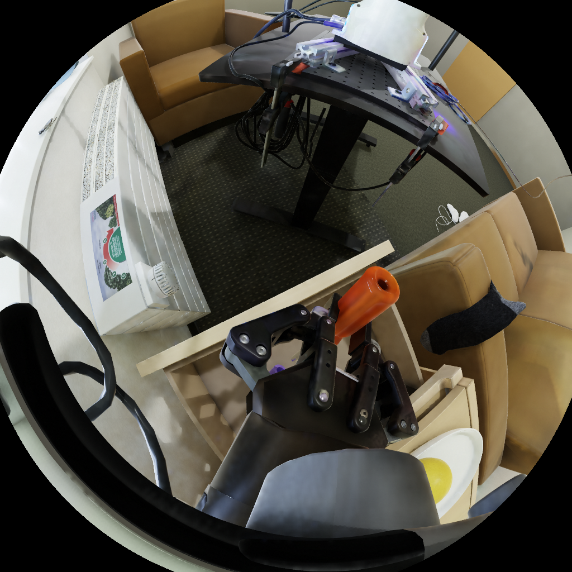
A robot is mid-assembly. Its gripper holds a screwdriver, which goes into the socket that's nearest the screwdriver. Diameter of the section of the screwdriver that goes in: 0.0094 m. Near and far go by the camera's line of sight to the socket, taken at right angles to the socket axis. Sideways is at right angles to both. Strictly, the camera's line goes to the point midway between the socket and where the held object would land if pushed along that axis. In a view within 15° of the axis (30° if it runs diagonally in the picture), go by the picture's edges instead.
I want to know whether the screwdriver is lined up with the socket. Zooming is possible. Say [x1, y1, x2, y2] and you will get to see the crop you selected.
[230, 300, 330, 400]
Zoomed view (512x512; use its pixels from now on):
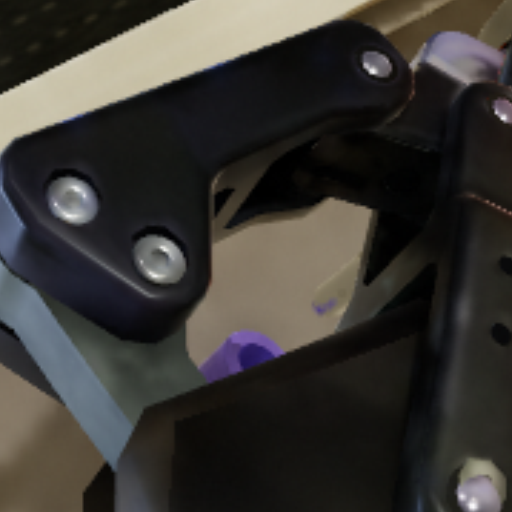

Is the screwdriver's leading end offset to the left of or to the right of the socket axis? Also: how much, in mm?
0 mm

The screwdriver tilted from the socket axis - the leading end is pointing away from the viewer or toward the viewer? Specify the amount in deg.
away, 28°

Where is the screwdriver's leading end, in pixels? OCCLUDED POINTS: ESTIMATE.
[315, 311]

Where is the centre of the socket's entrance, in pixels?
[260, 364]

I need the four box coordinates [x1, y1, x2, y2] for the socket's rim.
[238, 343, 281, 386]

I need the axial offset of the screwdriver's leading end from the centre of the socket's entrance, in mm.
29 mm

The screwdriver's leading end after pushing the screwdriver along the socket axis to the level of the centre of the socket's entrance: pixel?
[256, 366]
